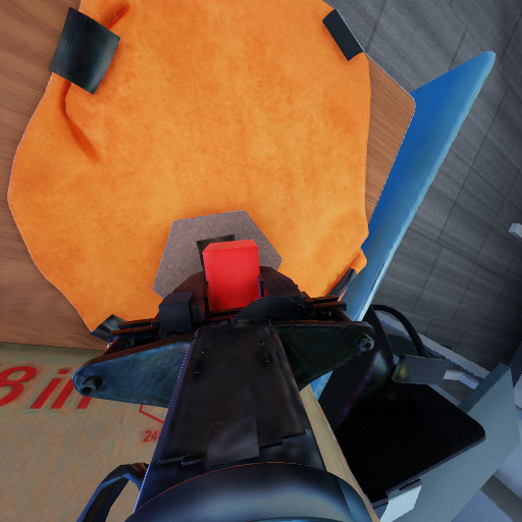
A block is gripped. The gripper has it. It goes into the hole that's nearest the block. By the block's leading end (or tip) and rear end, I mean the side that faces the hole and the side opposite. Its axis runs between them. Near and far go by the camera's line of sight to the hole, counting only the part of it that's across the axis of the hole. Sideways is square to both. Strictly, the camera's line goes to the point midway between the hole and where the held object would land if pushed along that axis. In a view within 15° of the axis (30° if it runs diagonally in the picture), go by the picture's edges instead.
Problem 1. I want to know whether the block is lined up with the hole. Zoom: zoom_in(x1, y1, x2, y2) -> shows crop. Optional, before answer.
zoom_in(130, 190, 280, 340)
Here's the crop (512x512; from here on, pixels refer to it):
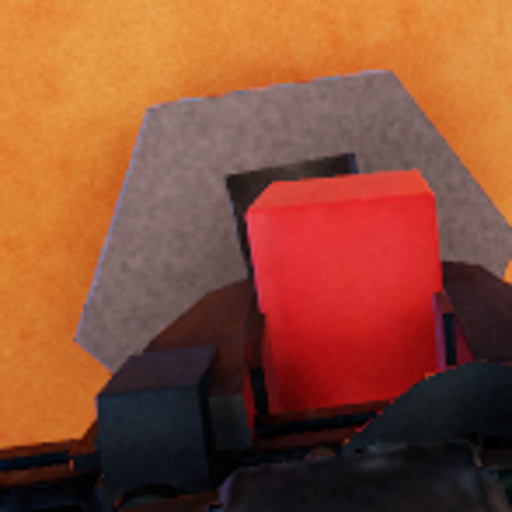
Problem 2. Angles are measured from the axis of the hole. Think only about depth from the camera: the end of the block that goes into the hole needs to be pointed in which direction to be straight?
Toward the camera
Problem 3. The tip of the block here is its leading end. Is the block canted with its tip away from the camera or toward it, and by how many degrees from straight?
Tip away from the camera, 5°
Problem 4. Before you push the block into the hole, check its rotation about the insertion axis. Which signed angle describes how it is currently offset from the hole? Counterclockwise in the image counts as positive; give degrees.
-4°
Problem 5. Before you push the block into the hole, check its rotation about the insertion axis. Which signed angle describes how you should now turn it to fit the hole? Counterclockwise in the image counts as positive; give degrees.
+4°
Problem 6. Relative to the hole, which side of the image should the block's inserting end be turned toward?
Left
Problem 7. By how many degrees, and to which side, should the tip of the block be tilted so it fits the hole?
10° to the left
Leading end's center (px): (360, 316)
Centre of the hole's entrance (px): (316, 284)
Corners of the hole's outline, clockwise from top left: (223, 176), (355, 151), (395, 378), (279, 410)
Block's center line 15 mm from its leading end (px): (361, 343)
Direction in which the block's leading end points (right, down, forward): [-0.12, -0.23, 0.96]
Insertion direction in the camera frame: [-0.31, -0.23, 0.92]
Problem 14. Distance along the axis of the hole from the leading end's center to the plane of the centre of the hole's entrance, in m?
Hard to tell from this far: probably 0.0200 to 0.0380 m. A closer look would help.
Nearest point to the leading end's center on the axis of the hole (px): (332, 321)
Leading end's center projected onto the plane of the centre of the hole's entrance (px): (340, 280)
